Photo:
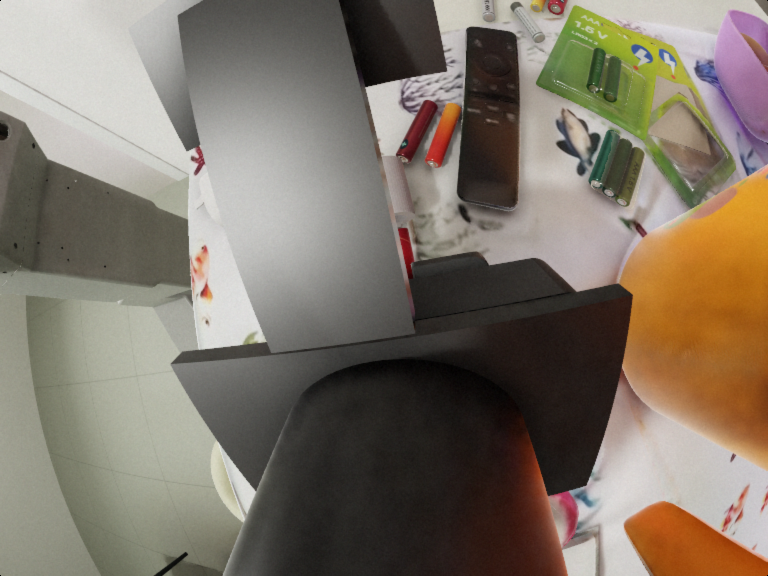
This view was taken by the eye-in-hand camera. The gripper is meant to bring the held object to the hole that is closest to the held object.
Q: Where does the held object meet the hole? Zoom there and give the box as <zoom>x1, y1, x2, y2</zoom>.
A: <zoom>340, 170, 440, 270</zoom>
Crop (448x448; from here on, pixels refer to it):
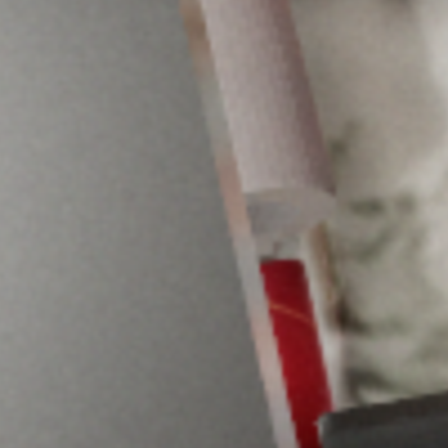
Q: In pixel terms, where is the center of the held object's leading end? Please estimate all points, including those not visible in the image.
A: (258, 258)
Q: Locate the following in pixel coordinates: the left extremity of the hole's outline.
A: (199, 232)
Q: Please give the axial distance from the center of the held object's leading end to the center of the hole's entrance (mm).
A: 4.6
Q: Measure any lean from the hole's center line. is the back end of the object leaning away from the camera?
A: yes
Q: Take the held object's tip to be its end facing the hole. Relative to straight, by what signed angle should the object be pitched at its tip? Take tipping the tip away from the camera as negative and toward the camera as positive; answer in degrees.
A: -9.4°
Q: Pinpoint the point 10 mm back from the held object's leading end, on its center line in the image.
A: (276, 345)
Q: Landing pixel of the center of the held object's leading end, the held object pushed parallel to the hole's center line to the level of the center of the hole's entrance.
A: (249, 220)
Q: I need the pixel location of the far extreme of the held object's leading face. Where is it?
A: (259, 263)
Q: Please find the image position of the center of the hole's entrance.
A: (250, 221)
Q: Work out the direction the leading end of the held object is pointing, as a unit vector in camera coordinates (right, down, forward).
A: [-0.20, -0.98, -0.05]
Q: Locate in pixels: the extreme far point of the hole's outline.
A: (253, 236)
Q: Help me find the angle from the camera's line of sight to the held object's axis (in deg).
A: 82.9
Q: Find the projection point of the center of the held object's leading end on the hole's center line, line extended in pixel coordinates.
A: (258, 259)
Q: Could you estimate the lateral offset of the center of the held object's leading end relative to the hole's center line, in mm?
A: 0.4
